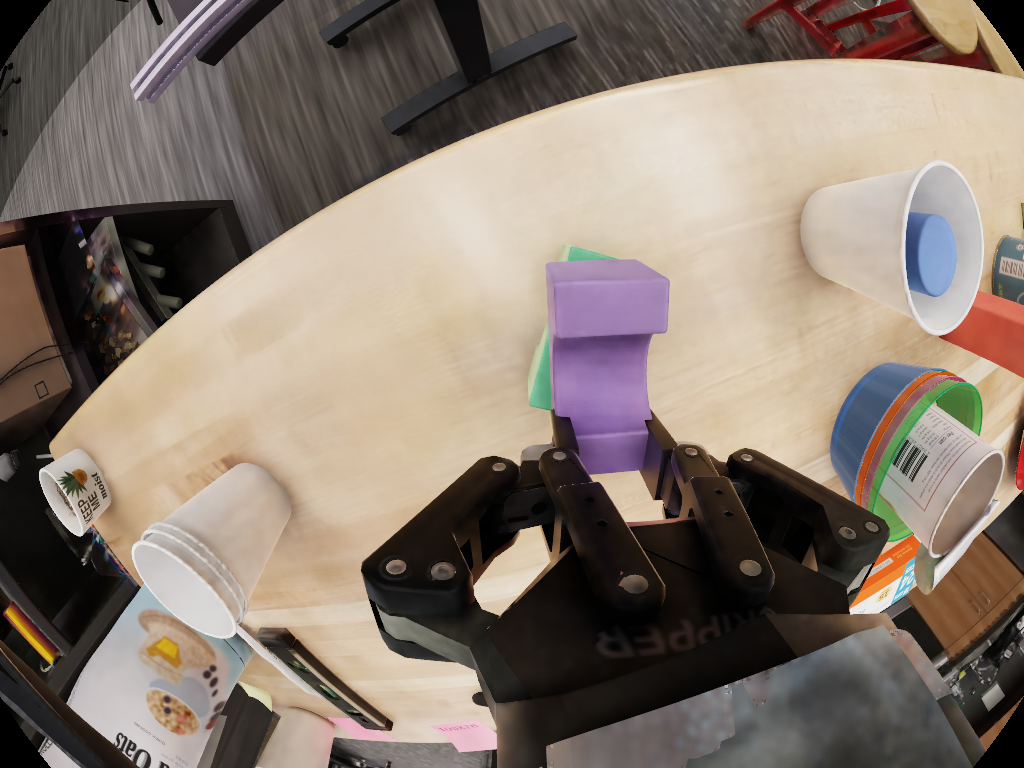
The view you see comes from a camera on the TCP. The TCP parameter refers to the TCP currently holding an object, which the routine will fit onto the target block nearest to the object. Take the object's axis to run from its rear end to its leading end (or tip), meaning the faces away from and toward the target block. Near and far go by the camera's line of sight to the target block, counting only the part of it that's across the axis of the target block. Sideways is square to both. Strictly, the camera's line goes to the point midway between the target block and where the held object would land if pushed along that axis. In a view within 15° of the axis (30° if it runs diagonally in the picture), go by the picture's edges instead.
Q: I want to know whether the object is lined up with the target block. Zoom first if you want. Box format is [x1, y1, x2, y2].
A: [420, 170, 730, 480]
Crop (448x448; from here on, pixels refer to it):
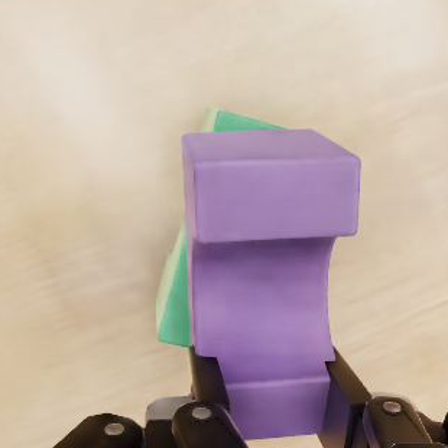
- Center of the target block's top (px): (245, 245)
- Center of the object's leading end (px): (250, 256)
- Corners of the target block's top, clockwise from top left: (218, 108), (337, 143), (265, 366), (155, 342)
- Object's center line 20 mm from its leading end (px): (262, 283)
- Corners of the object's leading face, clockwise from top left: (180, 132), (314, 128), (304, 361), (190, 369)
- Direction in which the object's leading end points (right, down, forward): [0.01, -0.44, 0.90]
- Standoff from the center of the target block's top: 4.9 mm
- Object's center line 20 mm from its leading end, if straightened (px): (262, 277)
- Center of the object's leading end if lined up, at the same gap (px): (247, 249)
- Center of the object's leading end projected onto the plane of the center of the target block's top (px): (247, 251)
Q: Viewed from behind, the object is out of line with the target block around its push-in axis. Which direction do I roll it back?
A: Clockwise
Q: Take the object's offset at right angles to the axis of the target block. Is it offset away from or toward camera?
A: Away
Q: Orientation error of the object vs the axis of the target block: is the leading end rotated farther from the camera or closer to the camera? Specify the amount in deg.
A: 5° closer
